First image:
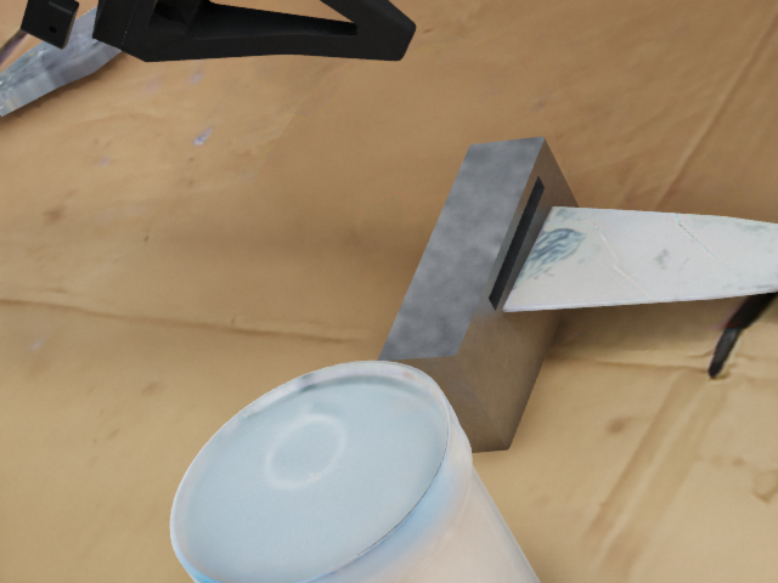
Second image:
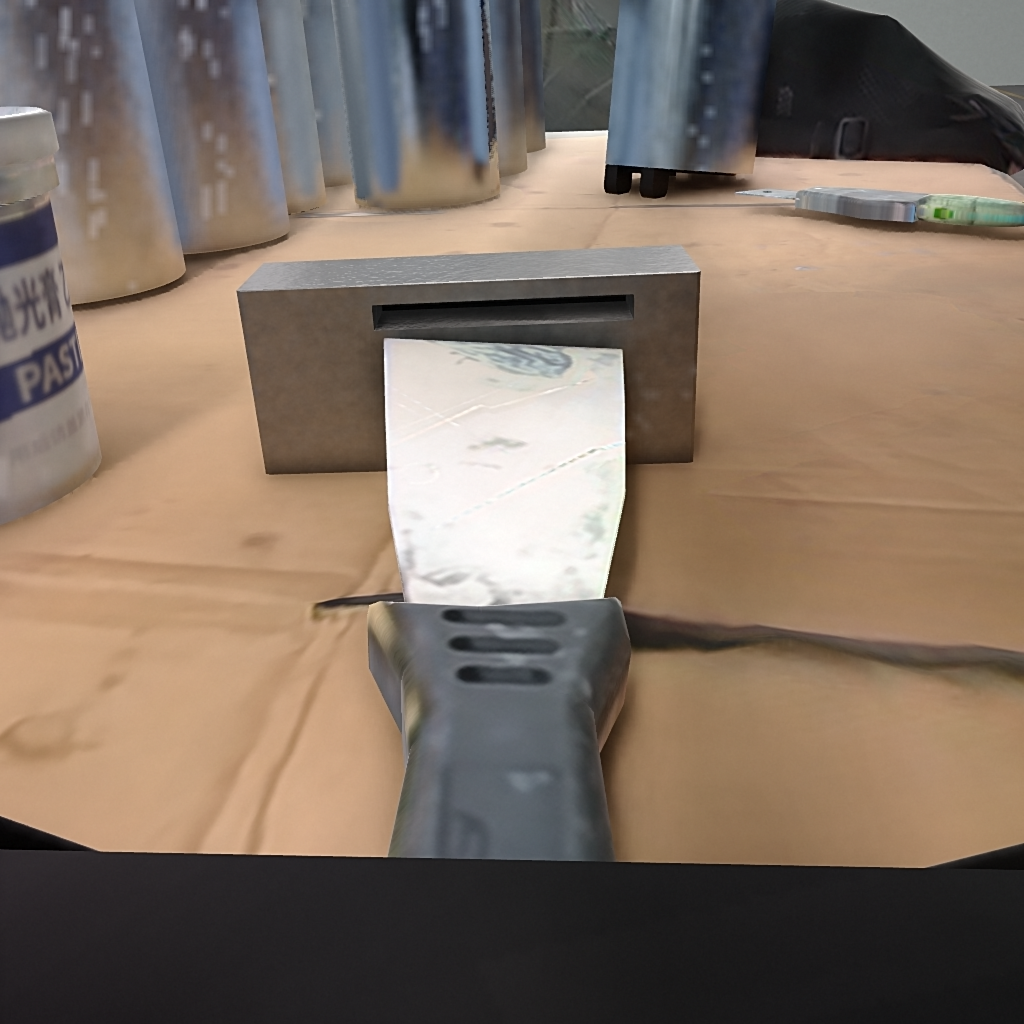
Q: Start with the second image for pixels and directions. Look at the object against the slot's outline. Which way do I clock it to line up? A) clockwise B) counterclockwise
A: B

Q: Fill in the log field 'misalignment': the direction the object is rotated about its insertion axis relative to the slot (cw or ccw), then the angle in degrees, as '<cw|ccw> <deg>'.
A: cw 5

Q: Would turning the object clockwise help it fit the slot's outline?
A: No.

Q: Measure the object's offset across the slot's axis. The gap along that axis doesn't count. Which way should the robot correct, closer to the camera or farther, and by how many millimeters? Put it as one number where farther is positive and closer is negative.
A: -6.9 mm

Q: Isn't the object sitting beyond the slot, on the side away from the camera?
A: Yes

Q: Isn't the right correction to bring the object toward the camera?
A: Yes

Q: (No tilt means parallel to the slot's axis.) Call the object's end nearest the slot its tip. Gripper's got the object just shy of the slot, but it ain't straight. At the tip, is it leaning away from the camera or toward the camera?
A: Toward

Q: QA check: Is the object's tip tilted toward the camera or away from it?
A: The tip is tilted 6° toward the camera.

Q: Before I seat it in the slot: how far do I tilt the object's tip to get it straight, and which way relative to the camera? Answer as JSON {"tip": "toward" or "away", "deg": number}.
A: {"tip": "away", "deg": 6}
